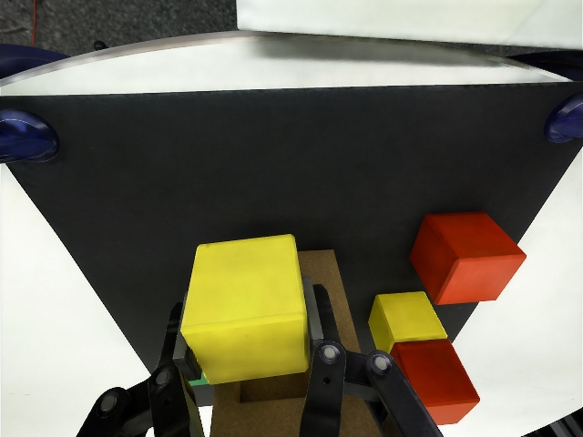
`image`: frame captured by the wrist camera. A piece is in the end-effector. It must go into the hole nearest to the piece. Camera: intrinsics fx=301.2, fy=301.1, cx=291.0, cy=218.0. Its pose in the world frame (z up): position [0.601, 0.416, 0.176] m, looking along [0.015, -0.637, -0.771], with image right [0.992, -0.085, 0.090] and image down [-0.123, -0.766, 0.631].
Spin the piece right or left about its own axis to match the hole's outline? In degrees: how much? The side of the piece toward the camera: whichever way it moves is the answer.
left, 1°

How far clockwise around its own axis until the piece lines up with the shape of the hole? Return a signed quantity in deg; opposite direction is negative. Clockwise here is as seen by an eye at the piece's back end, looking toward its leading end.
+1

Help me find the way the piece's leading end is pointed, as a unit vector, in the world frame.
[-0.03, -1.00, 0.00]

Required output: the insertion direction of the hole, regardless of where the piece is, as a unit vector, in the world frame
[-0.09, -1.00, 0.00]

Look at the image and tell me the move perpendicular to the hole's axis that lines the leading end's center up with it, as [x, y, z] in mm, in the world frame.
[12.3, -1.2, -0.3]

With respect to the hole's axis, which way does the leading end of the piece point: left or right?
right

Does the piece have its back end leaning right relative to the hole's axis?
no

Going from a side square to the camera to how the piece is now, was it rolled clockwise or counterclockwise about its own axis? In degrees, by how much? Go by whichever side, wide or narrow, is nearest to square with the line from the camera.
clockwise, 12°

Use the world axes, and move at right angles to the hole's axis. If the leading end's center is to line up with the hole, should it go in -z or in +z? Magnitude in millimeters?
-z, 0.3 mm
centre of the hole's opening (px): (280, 351)
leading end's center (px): (257, 333)
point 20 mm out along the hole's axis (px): (280, 333)
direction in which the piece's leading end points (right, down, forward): [0.06, 0.77, 0.63]
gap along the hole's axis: 23.2 mm
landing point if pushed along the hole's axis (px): (260, 353)
